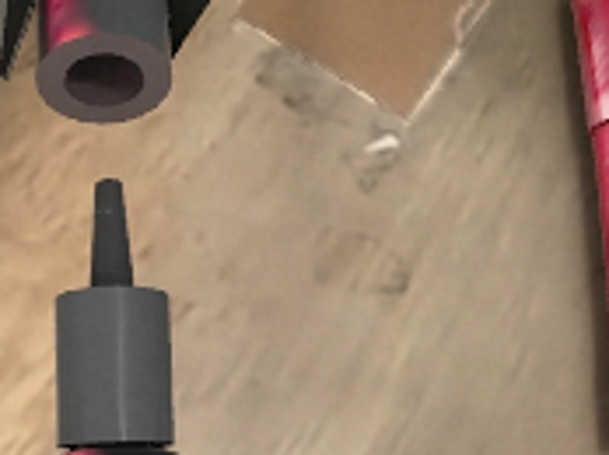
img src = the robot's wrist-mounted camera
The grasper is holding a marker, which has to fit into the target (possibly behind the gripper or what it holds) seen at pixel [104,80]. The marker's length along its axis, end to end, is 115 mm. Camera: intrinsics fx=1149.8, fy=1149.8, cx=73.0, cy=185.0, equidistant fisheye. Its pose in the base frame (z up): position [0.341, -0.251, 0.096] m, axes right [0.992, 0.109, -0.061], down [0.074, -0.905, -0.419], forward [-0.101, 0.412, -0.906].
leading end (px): [108, 181]
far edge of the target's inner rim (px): [104, 107]
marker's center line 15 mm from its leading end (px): [112, 323]
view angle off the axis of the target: 48°
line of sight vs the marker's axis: 72°
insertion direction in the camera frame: [0.00, -0.81, 0.59]
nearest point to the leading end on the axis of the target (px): [106, 181]
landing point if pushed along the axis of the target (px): [105, 80]
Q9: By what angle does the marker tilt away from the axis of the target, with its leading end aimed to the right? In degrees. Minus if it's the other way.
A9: 0
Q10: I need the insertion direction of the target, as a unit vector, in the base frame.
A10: [-0.12, 0.97, -0.20]
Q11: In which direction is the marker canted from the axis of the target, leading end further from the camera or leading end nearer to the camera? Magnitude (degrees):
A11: nearer, 19°
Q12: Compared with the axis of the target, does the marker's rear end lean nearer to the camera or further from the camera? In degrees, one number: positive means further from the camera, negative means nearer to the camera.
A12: 19
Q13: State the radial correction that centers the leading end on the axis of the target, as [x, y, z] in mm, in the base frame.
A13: [-0.2, 0.0, 0.0]
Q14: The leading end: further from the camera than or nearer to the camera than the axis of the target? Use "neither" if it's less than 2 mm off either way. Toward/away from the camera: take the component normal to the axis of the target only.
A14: neither
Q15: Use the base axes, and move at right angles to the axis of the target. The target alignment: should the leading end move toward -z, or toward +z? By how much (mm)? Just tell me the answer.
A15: 0 mm
